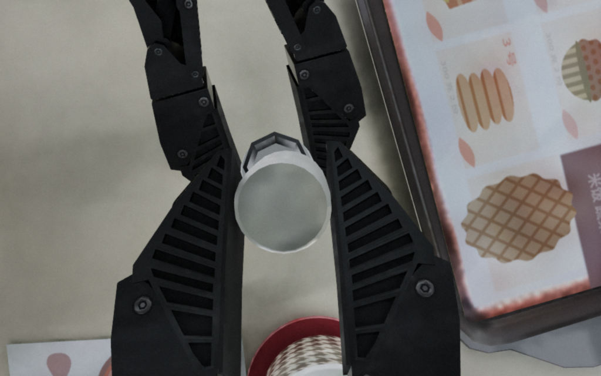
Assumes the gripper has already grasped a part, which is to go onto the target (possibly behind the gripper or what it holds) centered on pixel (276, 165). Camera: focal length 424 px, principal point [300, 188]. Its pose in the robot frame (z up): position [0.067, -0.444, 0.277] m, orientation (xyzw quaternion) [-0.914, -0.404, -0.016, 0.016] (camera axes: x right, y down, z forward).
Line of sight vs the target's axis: 4°
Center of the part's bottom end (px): [286, 192]
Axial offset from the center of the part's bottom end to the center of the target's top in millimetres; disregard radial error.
Hard to tell from nearly end-on: roughly 0 to 17 mm. A side view would help.
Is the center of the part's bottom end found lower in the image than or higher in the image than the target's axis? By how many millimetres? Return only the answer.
Lower, 10.1 mm
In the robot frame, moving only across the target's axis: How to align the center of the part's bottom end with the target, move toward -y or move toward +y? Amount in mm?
+y, 4.1 mm
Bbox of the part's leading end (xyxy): [245, 150, 328, 232]
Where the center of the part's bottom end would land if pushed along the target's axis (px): [286, 192]
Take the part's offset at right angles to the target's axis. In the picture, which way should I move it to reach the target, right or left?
left
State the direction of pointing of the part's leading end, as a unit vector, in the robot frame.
[-0.10, 0.17, -0.98]
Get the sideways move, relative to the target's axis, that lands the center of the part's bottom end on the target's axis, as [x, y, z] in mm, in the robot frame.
[-10.0, 4.1, 0.0]
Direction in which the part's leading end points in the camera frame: [0.02, -0.17, 0.99]
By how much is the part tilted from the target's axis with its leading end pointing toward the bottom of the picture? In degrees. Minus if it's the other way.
-11
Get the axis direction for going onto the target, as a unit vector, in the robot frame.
[0.00, 0.00, -1.00]
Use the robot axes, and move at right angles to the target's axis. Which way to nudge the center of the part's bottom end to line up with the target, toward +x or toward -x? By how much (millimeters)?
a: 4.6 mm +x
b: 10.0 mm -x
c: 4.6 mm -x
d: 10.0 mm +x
b
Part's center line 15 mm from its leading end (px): [284, 200]
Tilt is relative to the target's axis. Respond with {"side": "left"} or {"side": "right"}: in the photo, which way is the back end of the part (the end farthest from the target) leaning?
{"side": "left"}
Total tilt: 11°
